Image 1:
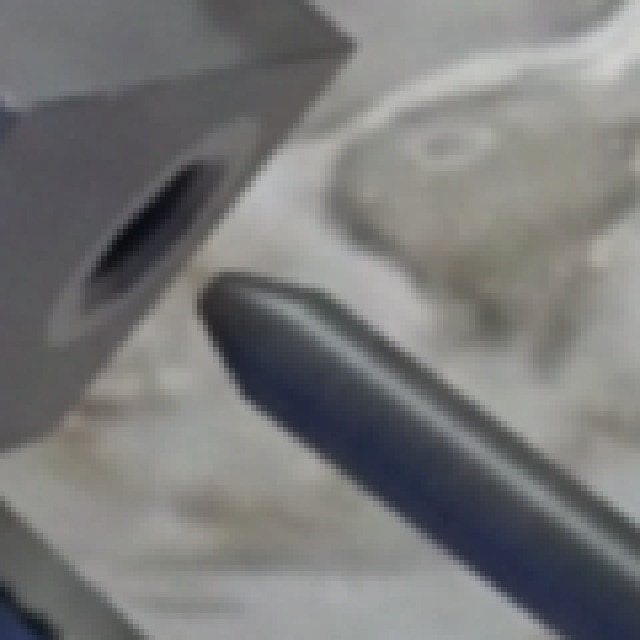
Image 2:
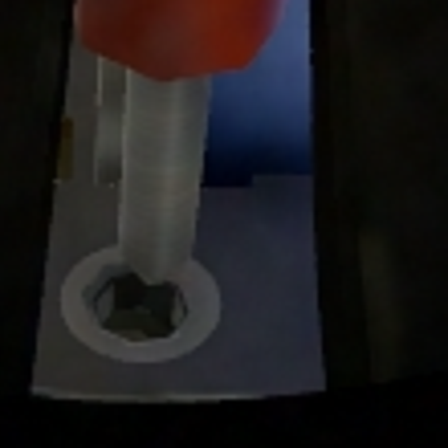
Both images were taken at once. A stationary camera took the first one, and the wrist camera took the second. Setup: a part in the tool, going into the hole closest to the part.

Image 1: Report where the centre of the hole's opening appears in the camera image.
(152, 231)

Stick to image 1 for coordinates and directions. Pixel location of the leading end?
(209, 289)

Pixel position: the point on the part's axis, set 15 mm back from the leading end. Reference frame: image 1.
(435, 458)

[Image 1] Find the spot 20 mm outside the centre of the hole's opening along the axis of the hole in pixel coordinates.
(428, 486)

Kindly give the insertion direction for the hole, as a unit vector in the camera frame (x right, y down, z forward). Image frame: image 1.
[-0.73, -0.65, 0.21]

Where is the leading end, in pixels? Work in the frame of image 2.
(153, 273)

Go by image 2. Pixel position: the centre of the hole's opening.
(140, 300)

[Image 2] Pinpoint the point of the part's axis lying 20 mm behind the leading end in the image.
(163, 146)

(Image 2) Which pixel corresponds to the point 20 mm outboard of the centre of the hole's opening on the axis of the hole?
(150, 164)

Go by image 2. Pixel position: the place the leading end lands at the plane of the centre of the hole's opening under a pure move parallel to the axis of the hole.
(151, 302)

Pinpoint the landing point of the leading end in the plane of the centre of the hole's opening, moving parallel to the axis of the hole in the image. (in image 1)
(146, 231)

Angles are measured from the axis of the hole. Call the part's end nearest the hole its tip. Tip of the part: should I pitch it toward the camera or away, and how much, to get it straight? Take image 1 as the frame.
Toward, 2°

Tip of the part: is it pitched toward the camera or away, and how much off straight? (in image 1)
Away, 2°

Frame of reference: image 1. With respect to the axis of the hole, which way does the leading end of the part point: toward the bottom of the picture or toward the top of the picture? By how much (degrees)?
6 deg down

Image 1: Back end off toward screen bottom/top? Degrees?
Toward screen top, 6°

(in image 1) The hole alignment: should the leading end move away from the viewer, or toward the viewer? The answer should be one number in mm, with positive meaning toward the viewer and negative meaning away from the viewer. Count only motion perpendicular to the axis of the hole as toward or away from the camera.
-1.0

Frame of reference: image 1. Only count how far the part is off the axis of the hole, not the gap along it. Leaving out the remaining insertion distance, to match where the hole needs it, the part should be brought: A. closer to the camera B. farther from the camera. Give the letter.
B
